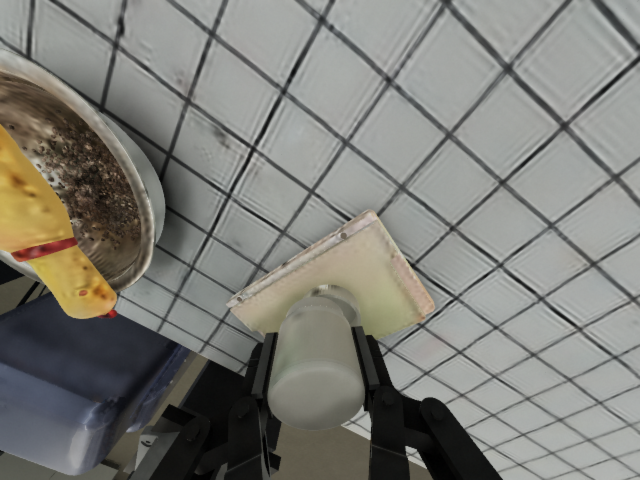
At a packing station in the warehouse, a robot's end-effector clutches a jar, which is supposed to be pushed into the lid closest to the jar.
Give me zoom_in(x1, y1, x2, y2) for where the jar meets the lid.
zoom_in(220, 240, 390, 410)
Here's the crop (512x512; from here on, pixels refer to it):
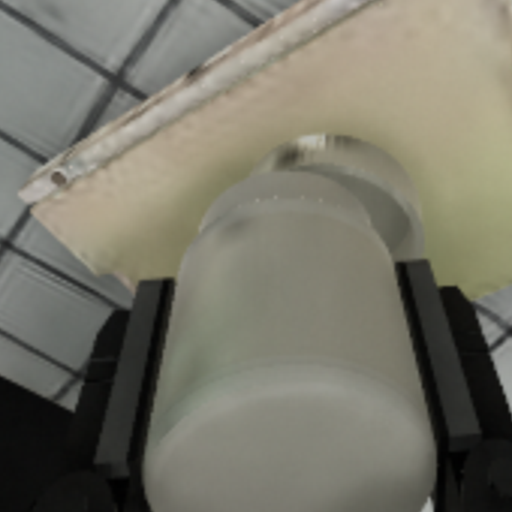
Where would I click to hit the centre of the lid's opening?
(328, 242)
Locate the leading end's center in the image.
(286, 243)
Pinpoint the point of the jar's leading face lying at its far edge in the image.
(280, 309)
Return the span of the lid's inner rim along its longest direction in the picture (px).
173 px
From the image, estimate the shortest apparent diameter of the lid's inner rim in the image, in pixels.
133 px
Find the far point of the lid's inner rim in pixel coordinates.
(320, 305)
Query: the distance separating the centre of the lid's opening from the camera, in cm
16.4 cm
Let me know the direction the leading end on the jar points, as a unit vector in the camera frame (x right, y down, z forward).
[-0.04, -0.35, 0.93]
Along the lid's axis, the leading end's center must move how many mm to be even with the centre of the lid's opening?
4.8 mm
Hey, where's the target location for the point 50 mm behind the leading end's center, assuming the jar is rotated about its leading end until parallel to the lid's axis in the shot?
(251, 468)
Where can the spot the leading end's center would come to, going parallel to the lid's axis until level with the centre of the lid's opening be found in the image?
(288, 229)
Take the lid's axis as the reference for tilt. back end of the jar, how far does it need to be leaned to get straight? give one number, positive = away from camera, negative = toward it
+2°
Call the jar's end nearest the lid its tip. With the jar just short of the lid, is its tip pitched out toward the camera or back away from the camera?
Back away from the camera
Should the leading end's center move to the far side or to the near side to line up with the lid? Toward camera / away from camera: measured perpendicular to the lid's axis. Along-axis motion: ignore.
far side
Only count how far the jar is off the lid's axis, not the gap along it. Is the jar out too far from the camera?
No
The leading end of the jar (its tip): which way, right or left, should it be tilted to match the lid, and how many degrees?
Right, 7°
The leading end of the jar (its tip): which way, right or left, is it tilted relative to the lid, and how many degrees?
Left, 7°
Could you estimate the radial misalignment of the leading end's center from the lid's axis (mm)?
10.4 mm
